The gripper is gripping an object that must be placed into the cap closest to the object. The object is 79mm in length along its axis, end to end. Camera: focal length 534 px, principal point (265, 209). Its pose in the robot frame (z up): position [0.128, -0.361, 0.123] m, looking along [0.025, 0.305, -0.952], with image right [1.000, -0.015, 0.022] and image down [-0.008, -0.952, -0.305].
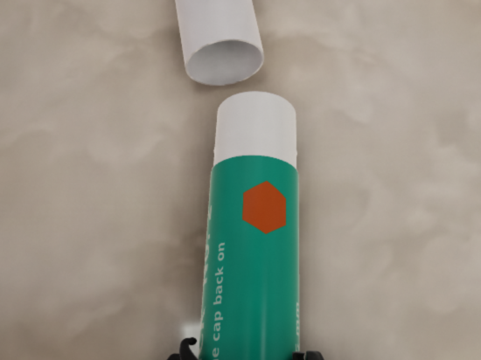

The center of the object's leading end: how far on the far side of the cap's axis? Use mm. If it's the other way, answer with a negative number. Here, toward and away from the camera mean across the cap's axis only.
-3
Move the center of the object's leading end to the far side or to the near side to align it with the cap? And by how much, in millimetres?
3 mm to the far side
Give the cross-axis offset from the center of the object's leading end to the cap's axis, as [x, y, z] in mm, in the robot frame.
[-4.8, -0.8, -3.6]
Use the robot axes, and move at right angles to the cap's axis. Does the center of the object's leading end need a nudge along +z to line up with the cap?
No
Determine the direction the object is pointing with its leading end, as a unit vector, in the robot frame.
[0.04, 1.00, -0.09]
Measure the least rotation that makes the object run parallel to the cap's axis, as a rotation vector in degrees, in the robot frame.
[5, 1, 12]
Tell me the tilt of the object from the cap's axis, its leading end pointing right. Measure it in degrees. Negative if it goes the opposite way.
+11
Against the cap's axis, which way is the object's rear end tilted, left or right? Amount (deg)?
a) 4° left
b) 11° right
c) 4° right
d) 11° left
d
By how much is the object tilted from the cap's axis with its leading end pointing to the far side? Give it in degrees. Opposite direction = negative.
+6
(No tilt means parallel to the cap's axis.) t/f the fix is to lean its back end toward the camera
false
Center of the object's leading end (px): (256, 113)
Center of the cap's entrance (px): (225, 63)
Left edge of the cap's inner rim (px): (187, 71)
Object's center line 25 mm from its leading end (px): (253, 214)
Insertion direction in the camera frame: [-0.18, -0.94, 0.29]
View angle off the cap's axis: 57°
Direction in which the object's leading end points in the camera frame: [0.02, -0.92, 0.39]
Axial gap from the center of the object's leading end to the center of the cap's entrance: 16 mm
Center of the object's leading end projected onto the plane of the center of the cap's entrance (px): (244, 52)
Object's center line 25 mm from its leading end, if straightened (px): (277, 216)
